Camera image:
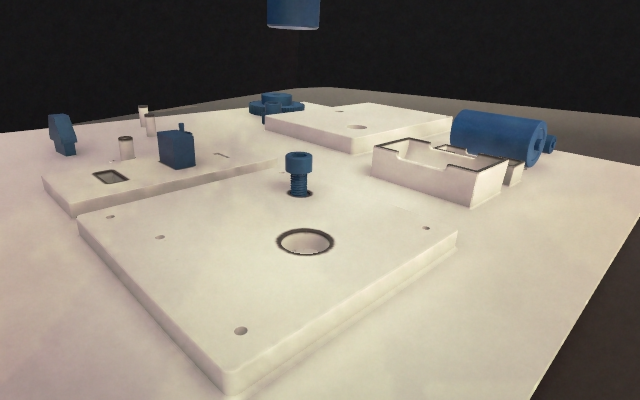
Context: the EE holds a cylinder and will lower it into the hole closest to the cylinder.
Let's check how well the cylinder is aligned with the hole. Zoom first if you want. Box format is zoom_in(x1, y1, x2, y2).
zoom_in(80, 0, 420, 340)
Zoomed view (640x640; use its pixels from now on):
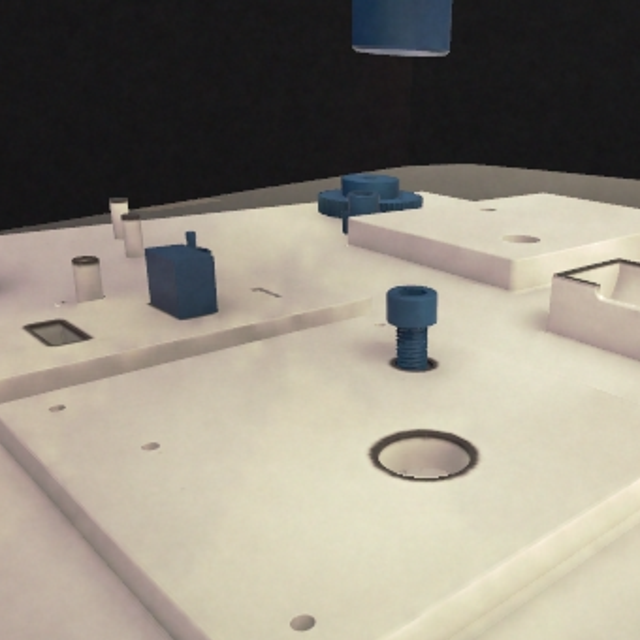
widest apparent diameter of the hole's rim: 92 px
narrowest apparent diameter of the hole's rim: 44 px
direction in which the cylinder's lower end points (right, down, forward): [-0.06, 0.93, 0.37]
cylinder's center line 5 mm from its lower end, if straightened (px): x=401, y=20
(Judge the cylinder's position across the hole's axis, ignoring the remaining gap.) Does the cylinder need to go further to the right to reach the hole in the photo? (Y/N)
Y
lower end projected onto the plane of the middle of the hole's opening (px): x=396, y=445
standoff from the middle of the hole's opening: 0.0720 m
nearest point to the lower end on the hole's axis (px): x=435, y=55
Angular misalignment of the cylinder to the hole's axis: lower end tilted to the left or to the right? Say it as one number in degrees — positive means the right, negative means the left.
-1
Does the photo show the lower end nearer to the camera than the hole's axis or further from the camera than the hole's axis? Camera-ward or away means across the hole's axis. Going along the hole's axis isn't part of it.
further
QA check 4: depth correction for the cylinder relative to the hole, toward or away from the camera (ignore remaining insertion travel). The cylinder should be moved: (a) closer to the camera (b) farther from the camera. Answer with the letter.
a
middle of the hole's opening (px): x=424, y=454
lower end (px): x=401, y=54
